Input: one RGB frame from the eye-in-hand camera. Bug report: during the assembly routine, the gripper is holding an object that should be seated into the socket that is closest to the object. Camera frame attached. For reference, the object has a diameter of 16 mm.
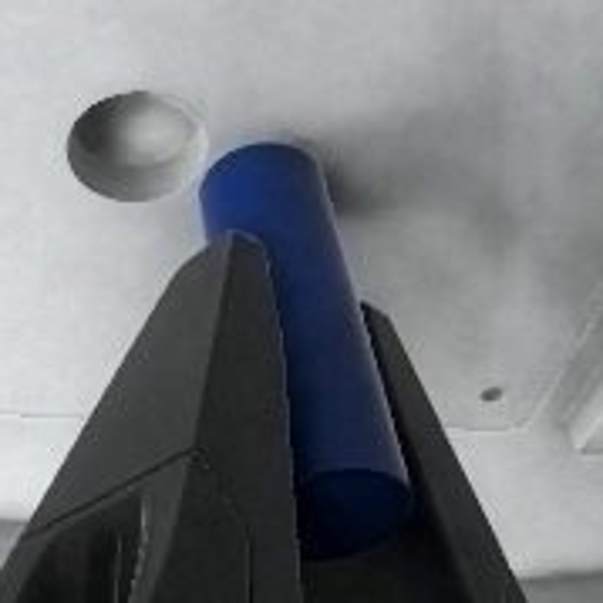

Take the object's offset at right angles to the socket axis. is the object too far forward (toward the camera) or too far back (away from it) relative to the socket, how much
too far back, 7.0 mm

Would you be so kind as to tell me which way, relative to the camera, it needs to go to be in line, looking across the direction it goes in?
Toward the camera

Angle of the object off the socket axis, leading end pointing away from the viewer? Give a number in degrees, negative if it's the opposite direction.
+1

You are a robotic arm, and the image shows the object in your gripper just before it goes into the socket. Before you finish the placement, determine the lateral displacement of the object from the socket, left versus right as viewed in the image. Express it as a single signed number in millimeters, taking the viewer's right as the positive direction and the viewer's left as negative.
+14.9 mm

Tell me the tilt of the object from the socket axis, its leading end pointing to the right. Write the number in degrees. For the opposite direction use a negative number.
0
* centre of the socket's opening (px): (136, 150)
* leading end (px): (261, 190)
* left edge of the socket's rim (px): (68, 159)
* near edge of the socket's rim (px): (127, 93)
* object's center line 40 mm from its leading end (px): (315, 446)
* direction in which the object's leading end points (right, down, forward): [-0.17, -0.66, 0.73]
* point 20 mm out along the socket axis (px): (143, 264)
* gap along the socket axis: 2.5 mm
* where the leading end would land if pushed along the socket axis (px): (259, 178)
